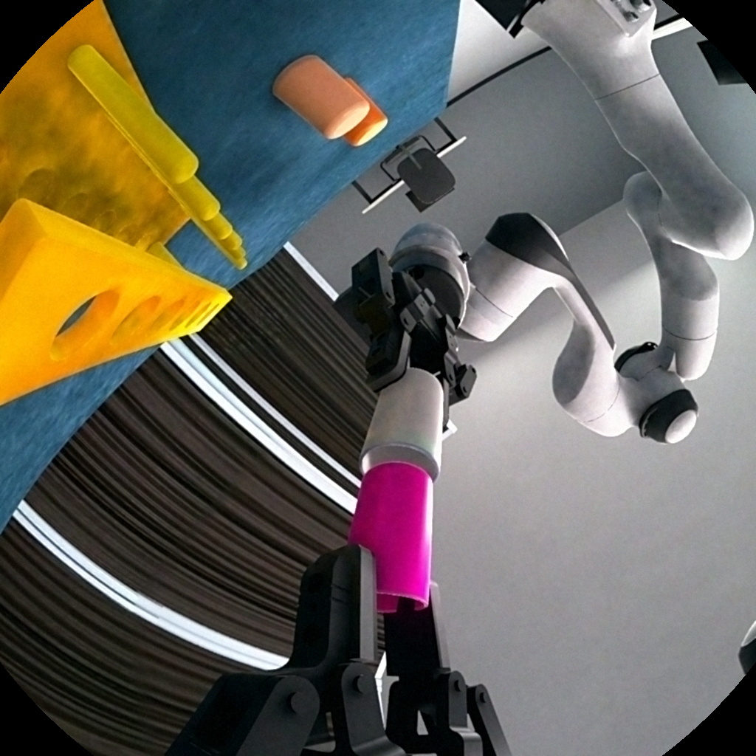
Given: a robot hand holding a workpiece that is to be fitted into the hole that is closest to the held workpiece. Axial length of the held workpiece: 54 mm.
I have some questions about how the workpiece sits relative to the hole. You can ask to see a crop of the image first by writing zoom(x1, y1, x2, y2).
zoom(300, 350, 550, 600)
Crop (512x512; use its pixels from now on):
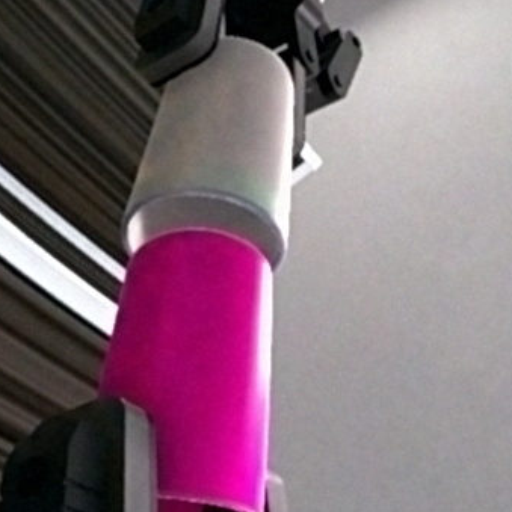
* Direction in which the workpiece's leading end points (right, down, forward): [0.11, -0.60, 0.79]
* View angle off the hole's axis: 53 degrees
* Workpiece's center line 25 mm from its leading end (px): [190, 370]
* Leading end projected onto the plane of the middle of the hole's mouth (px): [204, 242]
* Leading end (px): [200, 263]
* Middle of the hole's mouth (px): [202, 246]
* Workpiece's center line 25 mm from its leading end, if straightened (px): [181, 368]

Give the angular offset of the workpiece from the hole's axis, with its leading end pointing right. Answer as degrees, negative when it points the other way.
-4

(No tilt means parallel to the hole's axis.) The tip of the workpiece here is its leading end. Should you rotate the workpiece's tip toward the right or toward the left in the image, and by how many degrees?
Toward the right, 4°
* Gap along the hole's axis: 5.6 mm

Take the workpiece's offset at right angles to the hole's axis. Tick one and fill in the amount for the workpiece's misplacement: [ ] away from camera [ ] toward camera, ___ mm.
Toward camera, 1.6 mm

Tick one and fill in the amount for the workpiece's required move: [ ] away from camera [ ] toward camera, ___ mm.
Away from camera, 1.6 mm

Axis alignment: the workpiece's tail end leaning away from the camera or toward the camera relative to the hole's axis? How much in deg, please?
0 degrees
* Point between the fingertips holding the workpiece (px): [164, 485]
